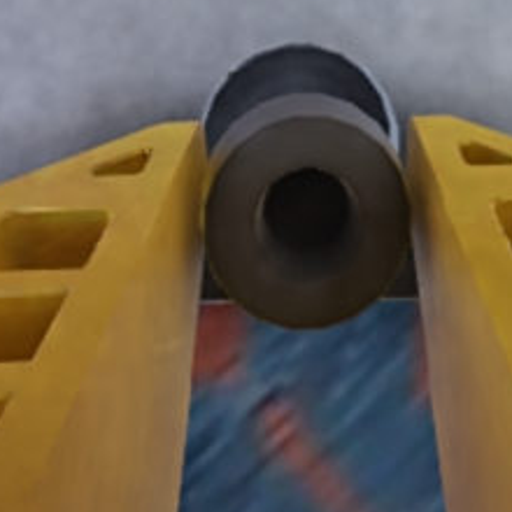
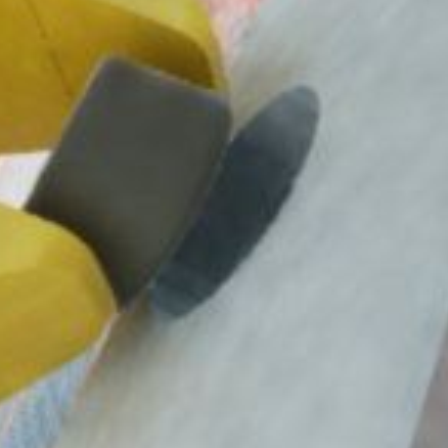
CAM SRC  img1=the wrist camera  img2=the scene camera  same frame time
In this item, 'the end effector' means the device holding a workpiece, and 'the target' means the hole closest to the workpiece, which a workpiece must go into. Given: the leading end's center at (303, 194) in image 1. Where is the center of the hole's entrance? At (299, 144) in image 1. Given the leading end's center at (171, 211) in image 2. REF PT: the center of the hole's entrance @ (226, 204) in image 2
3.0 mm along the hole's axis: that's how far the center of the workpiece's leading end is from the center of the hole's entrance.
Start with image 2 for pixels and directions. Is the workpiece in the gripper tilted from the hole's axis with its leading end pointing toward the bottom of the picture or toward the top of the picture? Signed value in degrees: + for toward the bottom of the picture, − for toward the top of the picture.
-3
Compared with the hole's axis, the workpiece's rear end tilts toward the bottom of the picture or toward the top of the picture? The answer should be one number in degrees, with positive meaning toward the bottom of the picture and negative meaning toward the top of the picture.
3
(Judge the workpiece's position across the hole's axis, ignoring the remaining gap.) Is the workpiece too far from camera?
Yes
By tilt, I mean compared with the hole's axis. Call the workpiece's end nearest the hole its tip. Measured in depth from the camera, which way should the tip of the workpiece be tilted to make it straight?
Away from the camera
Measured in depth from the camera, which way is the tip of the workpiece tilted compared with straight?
Toward the camera
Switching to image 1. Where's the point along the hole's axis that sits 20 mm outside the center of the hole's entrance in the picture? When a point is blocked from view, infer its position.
(303, 163)
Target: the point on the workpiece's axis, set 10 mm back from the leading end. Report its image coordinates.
(307, 215)
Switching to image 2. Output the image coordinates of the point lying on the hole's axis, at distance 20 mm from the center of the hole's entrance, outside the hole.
(49, 102)
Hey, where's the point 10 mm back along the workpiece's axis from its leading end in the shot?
(86, 167)
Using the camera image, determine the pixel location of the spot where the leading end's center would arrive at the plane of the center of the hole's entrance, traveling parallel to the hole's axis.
(195, 225)
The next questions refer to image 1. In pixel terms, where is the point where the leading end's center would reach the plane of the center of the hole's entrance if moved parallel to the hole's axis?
(303, 190)
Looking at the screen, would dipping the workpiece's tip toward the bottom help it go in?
Yes
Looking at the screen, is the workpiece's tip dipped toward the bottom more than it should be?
No
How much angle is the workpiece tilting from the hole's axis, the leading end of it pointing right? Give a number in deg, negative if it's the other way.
-1
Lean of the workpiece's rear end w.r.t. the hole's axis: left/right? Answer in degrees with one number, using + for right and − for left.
1
